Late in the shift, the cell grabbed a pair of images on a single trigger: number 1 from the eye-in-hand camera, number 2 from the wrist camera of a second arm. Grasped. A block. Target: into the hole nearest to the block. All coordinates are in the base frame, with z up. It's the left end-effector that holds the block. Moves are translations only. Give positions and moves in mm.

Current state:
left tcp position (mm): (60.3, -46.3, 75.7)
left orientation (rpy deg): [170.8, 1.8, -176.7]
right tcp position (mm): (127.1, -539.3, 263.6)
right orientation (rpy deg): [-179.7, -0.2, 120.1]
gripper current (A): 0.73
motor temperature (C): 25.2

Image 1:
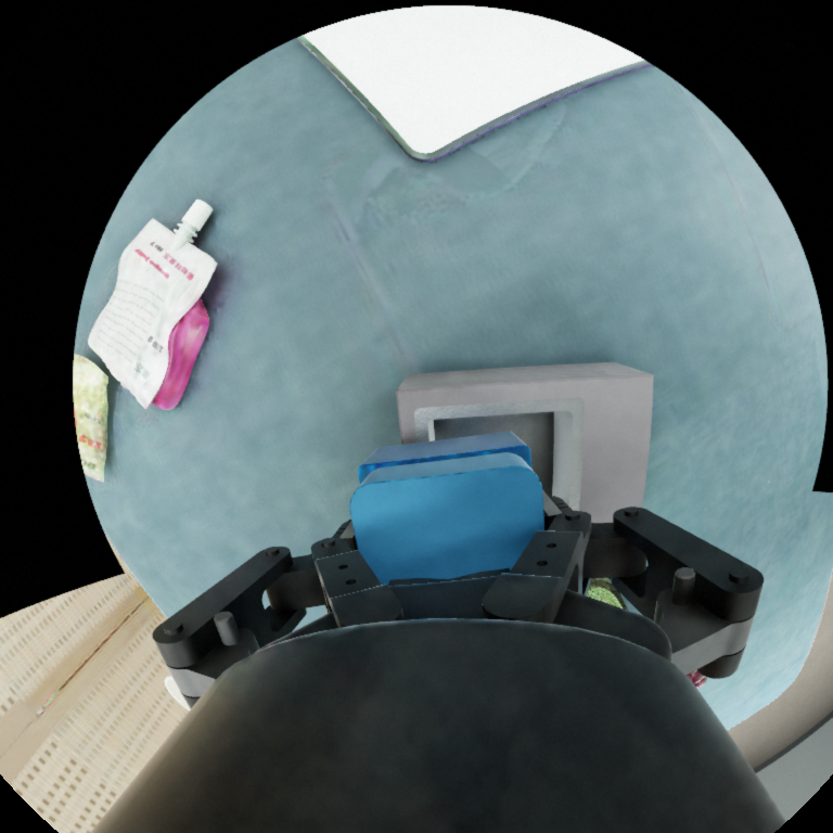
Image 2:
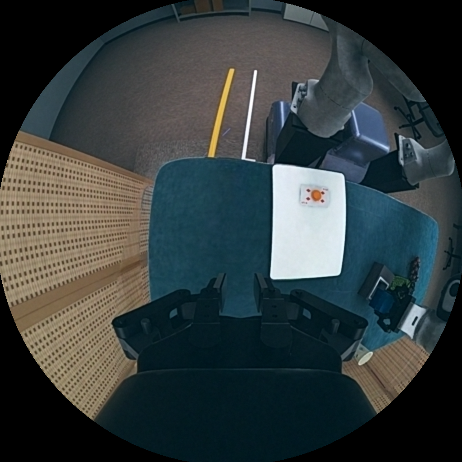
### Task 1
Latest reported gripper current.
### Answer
0.73 A
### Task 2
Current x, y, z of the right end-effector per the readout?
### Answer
(127.1, -539.3, 263.6)
